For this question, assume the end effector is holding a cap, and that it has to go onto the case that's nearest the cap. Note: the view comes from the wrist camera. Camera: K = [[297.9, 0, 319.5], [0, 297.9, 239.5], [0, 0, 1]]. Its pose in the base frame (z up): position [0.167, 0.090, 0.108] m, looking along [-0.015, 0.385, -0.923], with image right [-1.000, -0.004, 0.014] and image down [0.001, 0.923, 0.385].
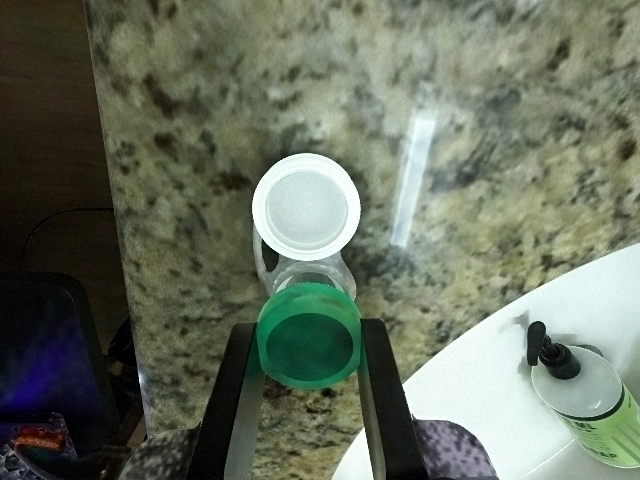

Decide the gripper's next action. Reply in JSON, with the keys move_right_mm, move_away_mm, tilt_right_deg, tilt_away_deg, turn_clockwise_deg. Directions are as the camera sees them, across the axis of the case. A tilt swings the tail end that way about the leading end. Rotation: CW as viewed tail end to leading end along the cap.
{"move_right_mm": -0.1, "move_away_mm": 0.2, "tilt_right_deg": -1, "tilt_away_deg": 0, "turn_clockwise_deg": 0}
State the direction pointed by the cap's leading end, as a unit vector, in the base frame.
[0.01, 0.00, -1.00]
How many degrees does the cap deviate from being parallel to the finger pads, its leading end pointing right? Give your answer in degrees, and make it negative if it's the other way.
-0.1
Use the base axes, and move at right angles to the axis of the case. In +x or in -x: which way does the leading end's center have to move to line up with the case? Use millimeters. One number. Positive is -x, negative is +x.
-0.1
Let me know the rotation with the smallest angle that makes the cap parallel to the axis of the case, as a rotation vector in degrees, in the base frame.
[0, 1, 0]
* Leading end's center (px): x=310, y=327
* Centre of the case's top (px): x=310, y=304
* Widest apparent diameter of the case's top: 81 px
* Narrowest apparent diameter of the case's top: 67 px
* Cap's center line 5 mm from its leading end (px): x=309, y=338
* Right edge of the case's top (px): x=350, y=305
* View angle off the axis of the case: 34.9 degrees
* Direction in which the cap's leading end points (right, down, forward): [-0.03, -0.38, 0.92]
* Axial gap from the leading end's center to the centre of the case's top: 11.5 mm
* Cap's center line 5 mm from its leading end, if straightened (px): x=309, y=338
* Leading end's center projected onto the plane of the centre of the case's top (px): x=310, y=304
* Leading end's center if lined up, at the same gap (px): x=309, y=327
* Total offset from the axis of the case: 0.2 mm
